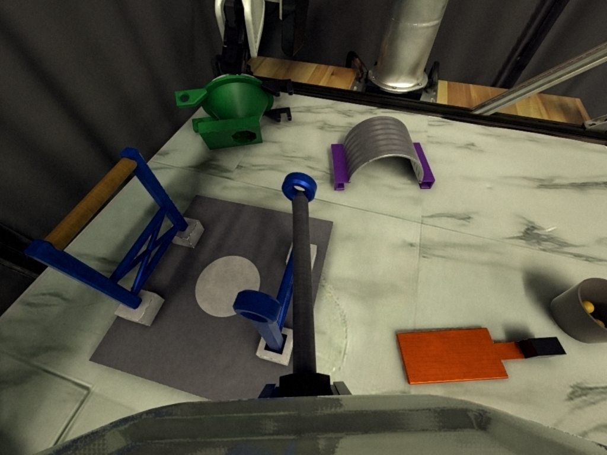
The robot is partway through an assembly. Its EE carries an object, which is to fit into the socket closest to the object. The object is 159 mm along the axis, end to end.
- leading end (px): (300, 192)
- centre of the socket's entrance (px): (297, 193)
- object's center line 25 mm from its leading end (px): (300, 217)
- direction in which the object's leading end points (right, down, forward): [-0.03, -0.81, 0.58]
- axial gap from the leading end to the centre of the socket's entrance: 1.7 mm
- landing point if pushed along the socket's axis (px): (300, 190)
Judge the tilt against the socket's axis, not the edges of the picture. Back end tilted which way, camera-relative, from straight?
Toward the camera.
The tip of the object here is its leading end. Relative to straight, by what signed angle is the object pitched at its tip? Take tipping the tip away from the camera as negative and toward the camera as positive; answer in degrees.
-6°
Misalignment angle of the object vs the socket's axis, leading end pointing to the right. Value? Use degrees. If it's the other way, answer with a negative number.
-15
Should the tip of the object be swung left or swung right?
It should be swung right.
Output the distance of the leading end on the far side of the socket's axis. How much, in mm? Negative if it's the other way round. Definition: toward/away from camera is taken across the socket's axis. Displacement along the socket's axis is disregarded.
-4.7
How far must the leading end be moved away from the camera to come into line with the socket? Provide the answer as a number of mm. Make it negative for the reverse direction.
+4.7
